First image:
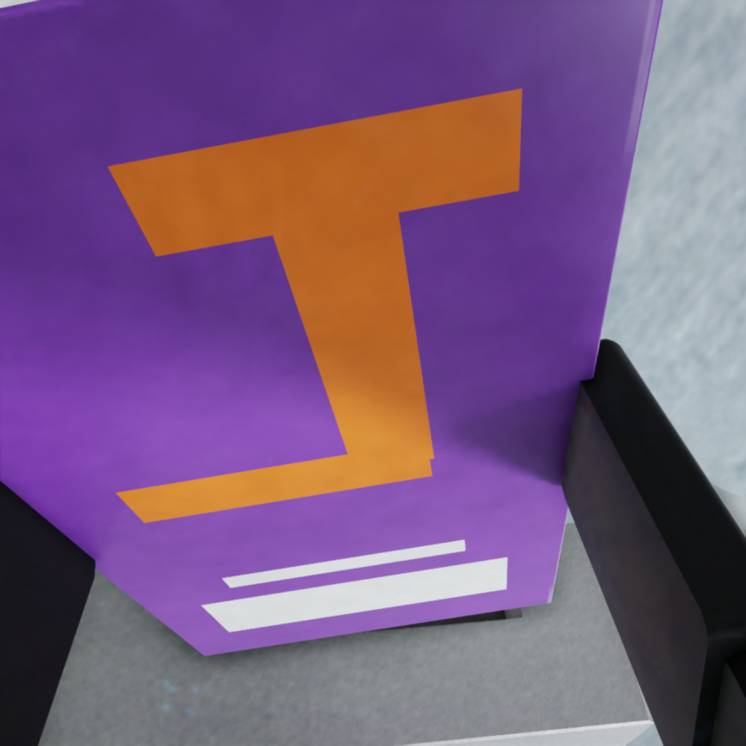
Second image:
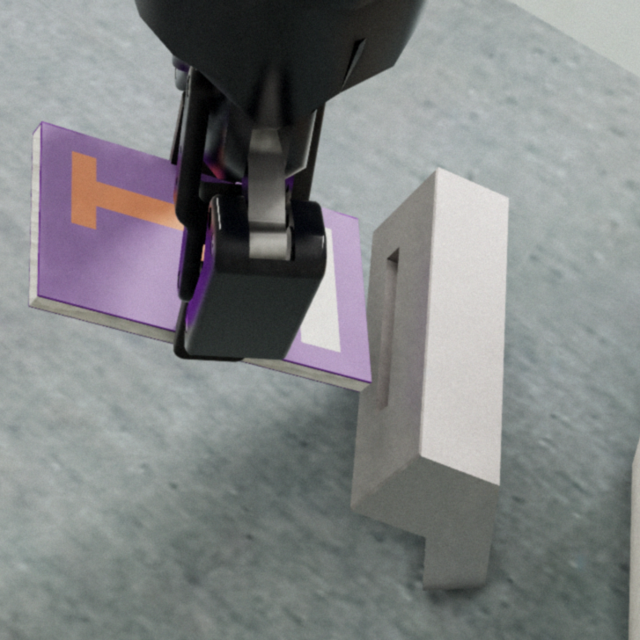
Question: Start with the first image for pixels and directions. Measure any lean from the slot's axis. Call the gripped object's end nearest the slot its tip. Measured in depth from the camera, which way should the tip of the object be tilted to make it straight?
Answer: Toward the camera

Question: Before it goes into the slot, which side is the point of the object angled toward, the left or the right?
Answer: It's angled toward the right.

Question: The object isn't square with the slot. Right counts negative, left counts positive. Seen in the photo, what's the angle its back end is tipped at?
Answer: 8°

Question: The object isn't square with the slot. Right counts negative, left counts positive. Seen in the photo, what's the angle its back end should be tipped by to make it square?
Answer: -8°

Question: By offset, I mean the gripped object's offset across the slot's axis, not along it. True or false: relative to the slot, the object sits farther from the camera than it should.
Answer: False

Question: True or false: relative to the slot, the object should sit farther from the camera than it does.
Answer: True

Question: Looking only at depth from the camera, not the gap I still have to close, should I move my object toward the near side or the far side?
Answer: Toward the far side.

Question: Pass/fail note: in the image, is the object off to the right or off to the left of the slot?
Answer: Off to the right
